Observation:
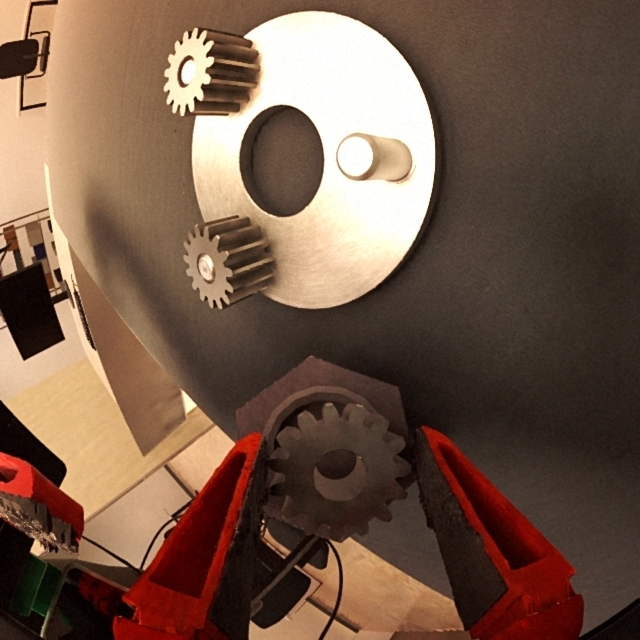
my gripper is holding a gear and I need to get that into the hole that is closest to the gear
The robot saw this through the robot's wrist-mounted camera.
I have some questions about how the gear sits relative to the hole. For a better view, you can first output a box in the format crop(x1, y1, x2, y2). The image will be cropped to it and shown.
crop(210, 300, 440, 530)
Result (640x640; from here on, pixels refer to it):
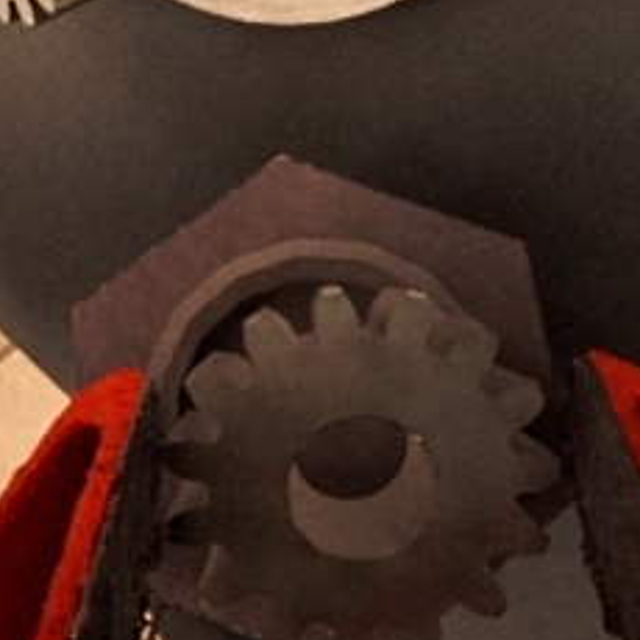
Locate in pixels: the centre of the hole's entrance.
[320, 410]
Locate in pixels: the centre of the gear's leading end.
[349, 444]
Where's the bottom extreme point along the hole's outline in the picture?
[320, 568]
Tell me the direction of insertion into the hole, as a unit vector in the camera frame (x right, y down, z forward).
[0.01, 0.45, 0.89]
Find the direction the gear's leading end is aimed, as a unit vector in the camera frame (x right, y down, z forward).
[-0.01, 0.25, 0.97]
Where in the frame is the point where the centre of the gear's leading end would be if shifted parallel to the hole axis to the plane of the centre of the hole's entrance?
[347, 445]
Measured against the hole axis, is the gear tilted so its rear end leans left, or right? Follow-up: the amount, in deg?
Right, 1°
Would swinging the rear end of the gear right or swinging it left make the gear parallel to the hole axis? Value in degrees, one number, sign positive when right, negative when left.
-1
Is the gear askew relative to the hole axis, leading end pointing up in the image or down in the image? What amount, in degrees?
Up, 13°
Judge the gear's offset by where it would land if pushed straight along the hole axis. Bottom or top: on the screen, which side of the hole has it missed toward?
bottom
